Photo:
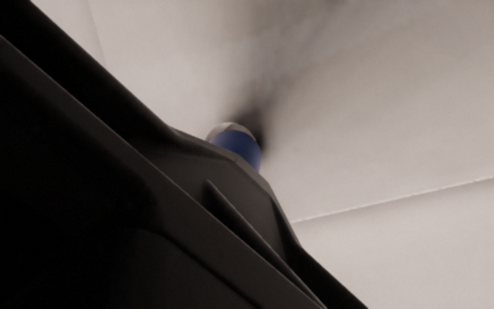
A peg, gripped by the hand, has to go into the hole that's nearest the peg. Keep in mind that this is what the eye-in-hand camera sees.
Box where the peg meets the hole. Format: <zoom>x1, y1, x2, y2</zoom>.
<zoom>150, 80, 290, 220</zoom>
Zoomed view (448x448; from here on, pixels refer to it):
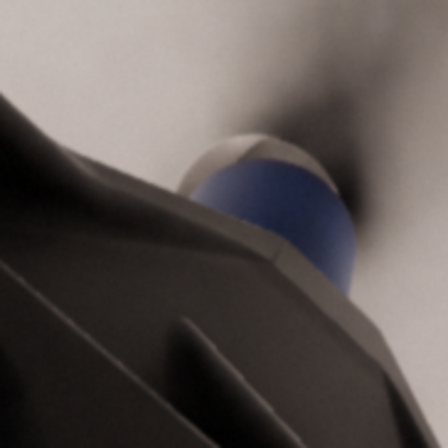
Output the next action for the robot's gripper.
Swing the peg's tail end 17.6 deg toward the top of the picture and 6.1 deg further from the camera, pivoting on its leading end. Shift the peg 2 mm toward the top of the picture and 2 mm further from the camera. Then push it straight in.
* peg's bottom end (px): [267, 242]
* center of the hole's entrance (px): [256, 228]
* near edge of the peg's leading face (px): [350, 213]
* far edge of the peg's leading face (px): [185, 271]
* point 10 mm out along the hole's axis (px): [219, 239]
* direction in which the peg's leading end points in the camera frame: [0.08, -0.36, 0.93]
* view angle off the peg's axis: 22.0 deg
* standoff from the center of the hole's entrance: 5 mm
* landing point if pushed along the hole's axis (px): [284, 236]
